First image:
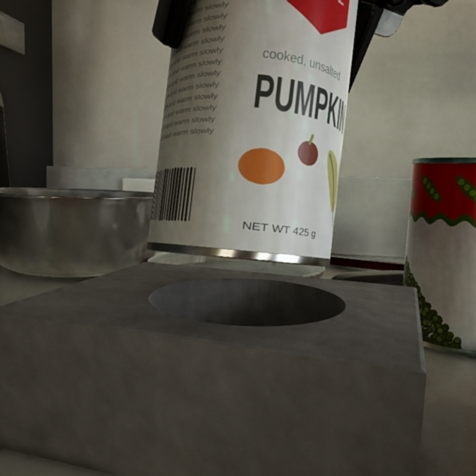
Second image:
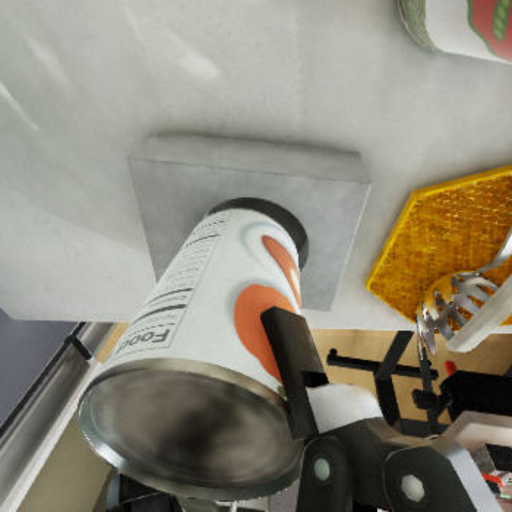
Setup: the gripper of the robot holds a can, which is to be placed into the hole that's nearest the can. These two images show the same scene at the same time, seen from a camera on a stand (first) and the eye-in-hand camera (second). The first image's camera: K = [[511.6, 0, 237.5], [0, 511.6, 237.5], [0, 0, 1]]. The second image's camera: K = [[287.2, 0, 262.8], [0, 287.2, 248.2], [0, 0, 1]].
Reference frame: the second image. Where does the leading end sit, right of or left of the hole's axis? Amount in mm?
4.8 mm left
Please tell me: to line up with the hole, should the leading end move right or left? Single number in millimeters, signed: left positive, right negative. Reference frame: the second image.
-4.8
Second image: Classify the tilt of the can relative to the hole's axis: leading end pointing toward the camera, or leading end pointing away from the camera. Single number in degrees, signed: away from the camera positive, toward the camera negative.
10
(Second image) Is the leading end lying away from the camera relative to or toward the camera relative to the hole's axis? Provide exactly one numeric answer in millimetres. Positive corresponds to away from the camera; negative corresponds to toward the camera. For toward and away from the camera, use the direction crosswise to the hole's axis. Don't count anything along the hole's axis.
-0.1
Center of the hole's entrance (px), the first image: (247, 297)
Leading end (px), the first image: (237, 259)
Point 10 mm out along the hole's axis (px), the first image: (248, 273)
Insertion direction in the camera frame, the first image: [-0.04, 0.99, 0.12]
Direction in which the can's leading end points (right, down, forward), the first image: [-0.11, 0.99, -0.03]
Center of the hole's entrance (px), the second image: (252, 248)
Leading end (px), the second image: (242, 260)
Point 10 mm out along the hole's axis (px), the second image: (250, 257)
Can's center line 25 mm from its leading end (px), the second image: (235, 283)
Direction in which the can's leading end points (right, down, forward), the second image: [0.08, -0.48, 0.87]
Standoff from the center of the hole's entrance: 15.0 mm
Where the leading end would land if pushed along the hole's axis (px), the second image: (245, 246)
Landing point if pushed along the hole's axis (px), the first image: (236, 296)
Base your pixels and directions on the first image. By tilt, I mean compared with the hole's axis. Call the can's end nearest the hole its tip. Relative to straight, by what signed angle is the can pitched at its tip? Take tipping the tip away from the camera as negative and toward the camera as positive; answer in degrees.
+9°
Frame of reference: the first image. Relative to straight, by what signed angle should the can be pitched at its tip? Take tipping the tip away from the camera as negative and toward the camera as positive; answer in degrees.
-9°
